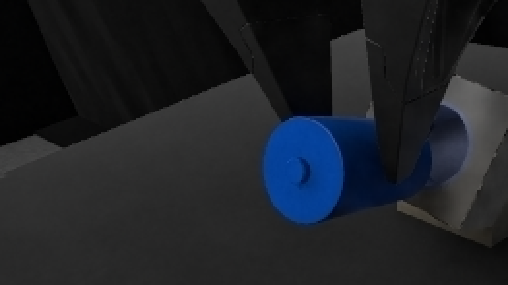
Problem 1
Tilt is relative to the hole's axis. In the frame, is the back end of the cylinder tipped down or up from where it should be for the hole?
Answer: down
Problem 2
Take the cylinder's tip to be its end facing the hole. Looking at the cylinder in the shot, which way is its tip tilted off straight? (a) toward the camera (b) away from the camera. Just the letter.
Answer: a
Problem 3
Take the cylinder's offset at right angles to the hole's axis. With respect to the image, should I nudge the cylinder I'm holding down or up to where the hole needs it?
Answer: up
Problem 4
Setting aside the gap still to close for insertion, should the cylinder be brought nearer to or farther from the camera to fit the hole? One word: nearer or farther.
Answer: nearer
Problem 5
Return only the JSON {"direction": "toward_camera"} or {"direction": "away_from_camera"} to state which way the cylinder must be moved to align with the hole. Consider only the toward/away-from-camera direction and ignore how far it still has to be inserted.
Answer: {"direction": "toward_camera"}
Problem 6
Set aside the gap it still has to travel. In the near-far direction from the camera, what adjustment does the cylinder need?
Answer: Move it nearer the camera.
